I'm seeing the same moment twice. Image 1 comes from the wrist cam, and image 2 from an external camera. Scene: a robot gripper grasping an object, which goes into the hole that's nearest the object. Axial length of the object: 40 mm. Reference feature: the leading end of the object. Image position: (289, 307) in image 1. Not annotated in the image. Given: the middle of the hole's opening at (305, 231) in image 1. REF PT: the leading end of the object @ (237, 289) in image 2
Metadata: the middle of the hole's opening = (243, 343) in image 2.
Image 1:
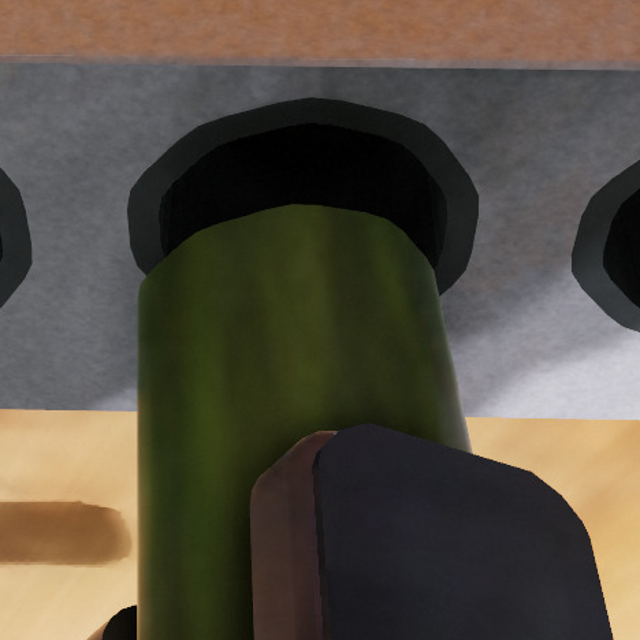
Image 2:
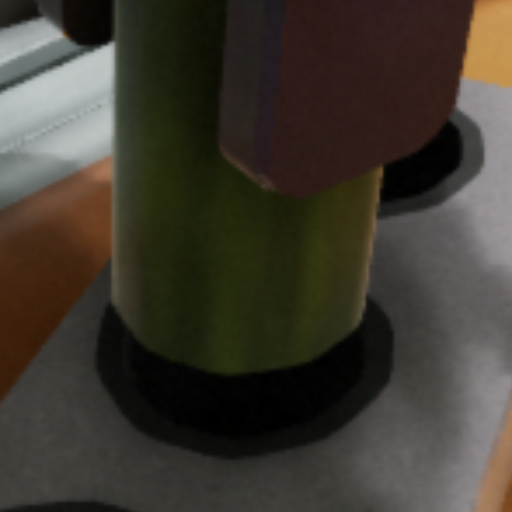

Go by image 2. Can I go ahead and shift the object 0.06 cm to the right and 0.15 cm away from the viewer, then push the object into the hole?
No. Tilt the object's rear end 3 deg to the left and 4 deg toward the viewer, pivoting on its leading end. Then make that move, and push it straight in.
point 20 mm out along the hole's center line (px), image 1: (308, 404)
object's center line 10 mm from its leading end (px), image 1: (298, 399)
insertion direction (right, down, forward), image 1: [0.02, -0.69, 0.72]
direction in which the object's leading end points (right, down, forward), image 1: [-0.06, -0.71, 0.71]
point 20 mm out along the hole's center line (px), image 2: (243, 202)
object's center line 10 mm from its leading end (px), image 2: (242, 211)
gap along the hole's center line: 0.94 cm
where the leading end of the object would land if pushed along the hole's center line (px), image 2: (237, 352)
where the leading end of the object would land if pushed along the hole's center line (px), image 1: (288, 231)
